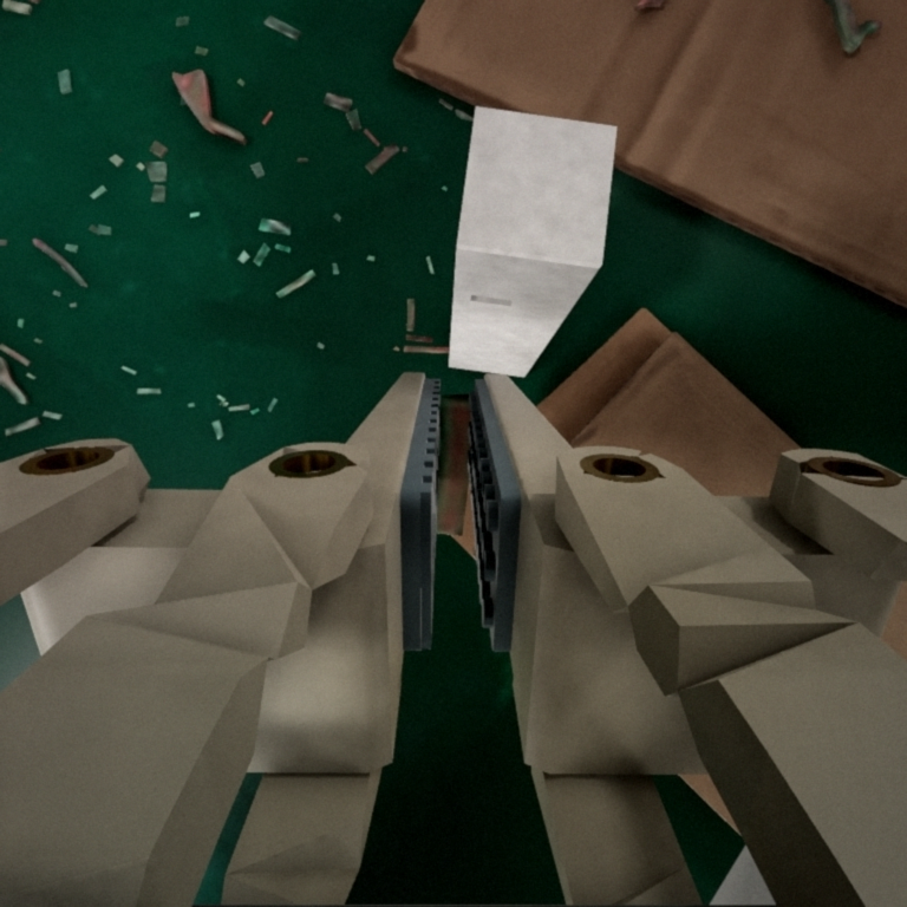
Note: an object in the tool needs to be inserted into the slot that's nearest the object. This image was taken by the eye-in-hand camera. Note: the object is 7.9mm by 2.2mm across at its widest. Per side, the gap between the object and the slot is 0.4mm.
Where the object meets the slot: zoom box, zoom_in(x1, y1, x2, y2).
zoom_in(300, 260, 600, 560)
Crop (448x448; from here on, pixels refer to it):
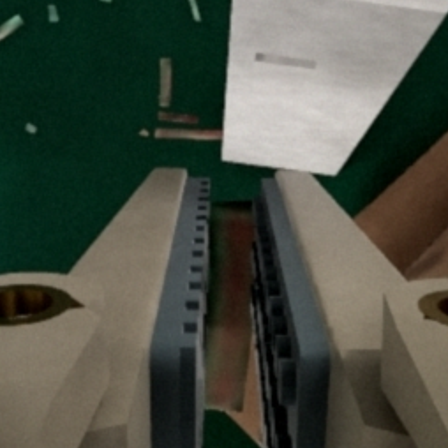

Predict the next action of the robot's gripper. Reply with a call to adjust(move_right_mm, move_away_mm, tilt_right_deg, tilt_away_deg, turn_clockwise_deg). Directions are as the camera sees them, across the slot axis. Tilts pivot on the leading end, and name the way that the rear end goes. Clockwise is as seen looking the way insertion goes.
adjust(3.8, -3.1, -1, 0, 3)

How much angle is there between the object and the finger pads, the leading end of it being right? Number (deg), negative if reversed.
6

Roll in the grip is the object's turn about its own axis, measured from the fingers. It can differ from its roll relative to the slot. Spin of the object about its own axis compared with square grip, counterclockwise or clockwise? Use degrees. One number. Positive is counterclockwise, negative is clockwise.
3
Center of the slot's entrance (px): (286, 61)
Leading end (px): (240, 197)
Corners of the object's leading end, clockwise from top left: (212, 192), (269, 198), (268, 202), (213, 196)
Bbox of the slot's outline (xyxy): [254, 52, 318, 69]
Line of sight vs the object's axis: 78 degrees
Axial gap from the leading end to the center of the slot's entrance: 19.1 mm
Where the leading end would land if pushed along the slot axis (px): (258, 66)
